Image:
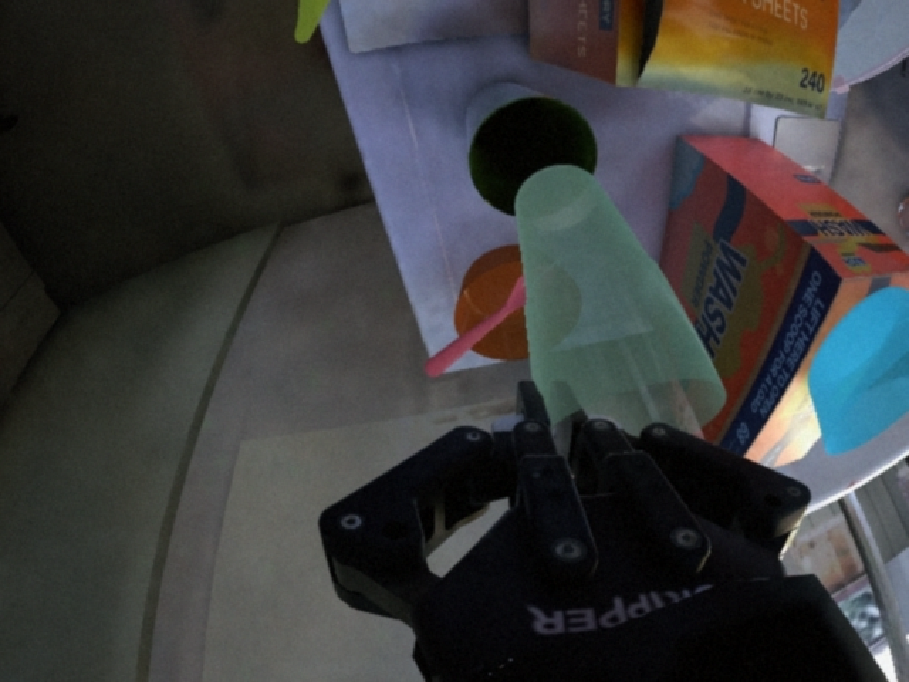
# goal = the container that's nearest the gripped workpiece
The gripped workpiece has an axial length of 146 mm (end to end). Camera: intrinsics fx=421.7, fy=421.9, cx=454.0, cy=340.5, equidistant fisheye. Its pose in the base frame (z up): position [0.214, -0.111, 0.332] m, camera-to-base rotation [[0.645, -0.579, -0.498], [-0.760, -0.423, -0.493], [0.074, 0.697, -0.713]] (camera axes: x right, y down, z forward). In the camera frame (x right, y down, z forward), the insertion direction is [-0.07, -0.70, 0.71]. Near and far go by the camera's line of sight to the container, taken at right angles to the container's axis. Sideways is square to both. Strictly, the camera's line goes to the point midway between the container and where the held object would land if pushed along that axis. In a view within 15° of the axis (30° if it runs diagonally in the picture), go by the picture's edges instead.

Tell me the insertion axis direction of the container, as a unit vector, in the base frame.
[0.00, 0.00, -1.00]
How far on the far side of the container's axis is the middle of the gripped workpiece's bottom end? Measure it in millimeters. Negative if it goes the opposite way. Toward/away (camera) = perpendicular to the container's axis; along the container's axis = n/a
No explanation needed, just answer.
26.6
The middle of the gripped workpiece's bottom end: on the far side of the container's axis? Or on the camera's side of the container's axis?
far side
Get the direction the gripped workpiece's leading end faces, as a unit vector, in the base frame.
[0.14, 0.11, -0.98]
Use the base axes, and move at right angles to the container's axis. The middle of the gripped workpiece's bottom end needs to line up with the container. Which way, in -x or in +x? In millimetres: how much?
8.0 mm +x
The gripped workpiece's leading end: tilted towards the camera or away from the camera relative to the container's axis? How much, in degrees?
7.8 deg towards
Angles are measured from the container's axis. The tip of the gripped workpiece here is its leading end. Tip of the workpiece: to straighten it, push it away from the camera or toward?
Away
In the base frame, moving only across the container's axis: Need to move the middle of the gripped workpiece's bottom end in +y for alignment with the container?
yes
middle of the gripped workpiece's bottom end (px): (557,200)
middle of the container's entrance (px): (535,160)
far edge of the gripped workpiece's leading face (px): (575,227)
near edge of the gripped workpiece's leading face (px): (536,170)
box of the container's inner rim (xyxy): [471, 98, 595, 215]
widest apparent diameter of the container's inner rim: 126 px
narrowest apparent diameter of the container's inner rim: 116 px
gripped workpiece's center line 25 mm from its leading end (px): (568,226)
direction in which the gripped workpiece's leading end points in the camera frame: [-0.06, -0.81, 0.58]
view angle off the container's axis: 24.4 deg
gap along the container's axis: 8.1 mm
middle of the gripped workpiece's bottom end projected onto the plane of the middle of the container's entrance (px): (554,194)
